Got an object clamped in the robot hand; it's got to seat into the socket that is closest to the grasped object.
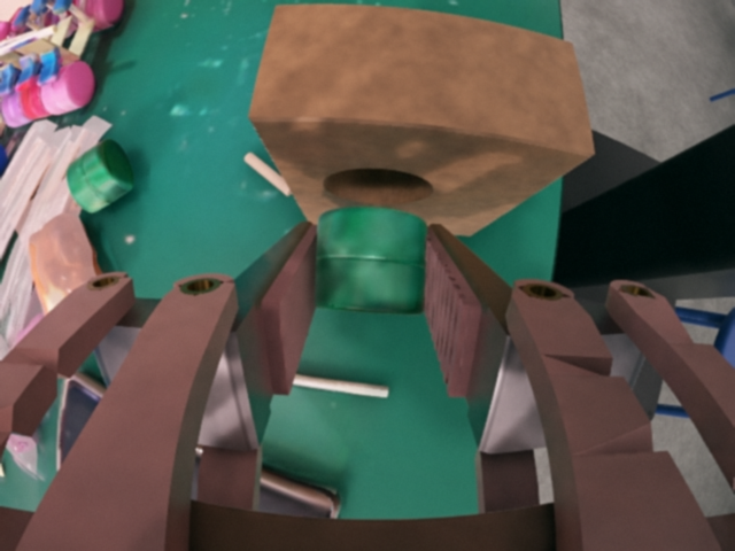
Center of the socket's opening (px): [378, 188]
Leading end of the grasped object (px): [373, 219]
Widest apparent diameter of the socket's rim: 111 px
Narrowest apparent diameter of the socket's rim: 35 px
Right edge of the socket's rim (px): [433, 192]
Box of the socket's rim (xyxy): [322, 168, 433, 204]
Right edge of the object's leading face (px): [426, 223]
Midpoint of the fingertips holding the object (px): [370, 256]
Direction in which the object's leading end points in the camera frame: [0.07, -0.99, 0.08]
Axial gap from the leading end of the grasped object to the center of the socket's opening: 10.6 mm
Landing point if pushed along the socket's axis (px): [375, 185]
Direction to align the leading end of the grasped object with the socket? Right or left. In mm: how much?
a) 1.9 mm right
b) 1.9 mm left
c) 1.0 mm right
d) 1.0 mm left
c
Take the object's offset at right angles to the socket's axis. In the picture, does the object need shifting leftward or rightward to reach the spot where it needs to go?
It needs shifting rightward.
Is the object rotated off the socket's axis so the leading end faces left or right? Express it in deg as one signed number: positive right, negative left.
0
